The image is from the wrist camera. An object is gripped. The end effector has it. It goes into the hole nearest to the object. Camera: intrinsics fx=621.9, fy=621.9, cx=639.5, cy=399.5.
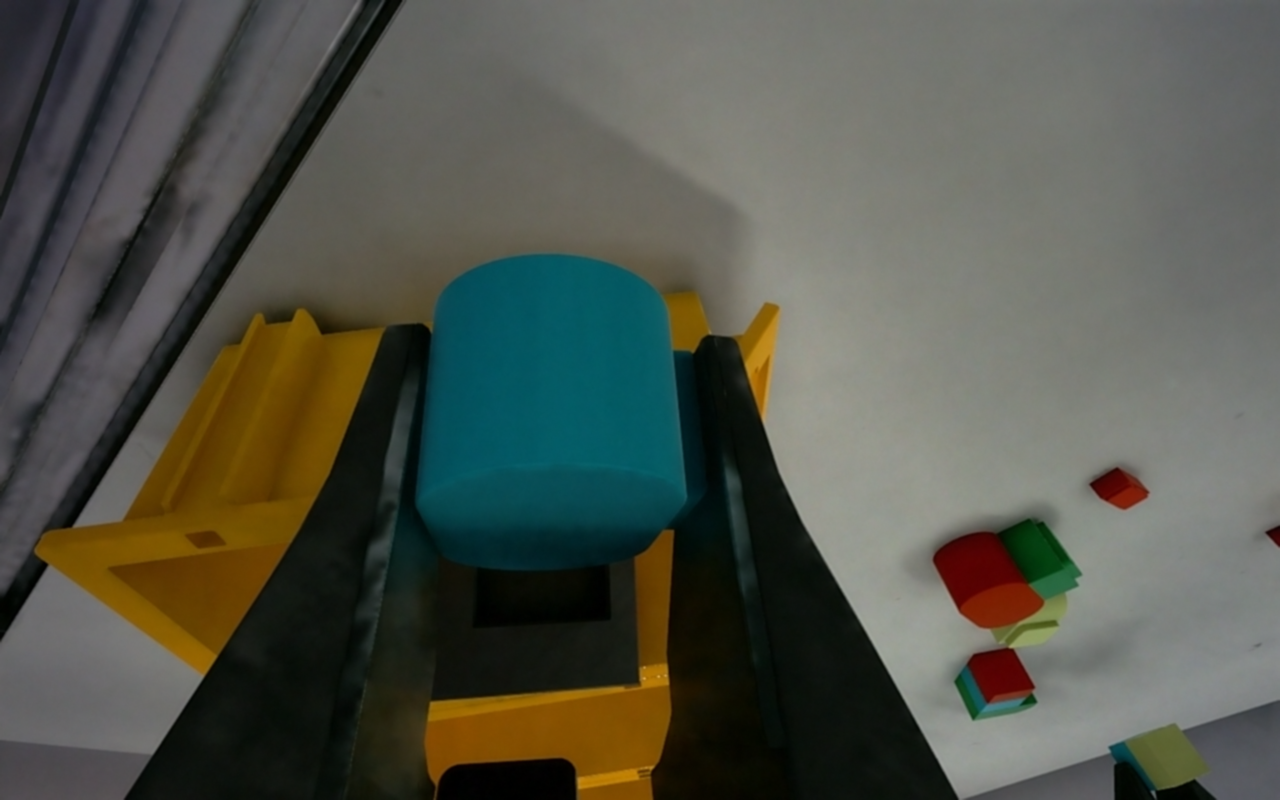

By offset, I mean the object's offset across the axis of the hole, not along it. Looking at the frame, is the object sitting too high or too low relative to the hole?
Too high
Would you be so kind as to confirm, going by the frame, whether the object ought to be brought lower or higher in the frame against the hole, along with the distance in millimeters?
Lower, 13 mm
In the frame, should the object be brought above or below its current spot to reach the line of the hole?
Below
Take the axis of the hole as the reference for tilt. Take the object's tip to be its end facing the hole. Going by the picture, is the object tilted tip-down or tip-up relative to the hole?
tip-down
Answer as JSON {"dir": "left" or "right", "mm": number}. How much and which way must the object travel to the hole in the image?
{"dir": "right", "mm": 1}
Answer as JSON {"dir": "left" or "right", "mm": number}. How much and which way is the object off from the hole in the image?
{"dir": "left", "mm": 1}
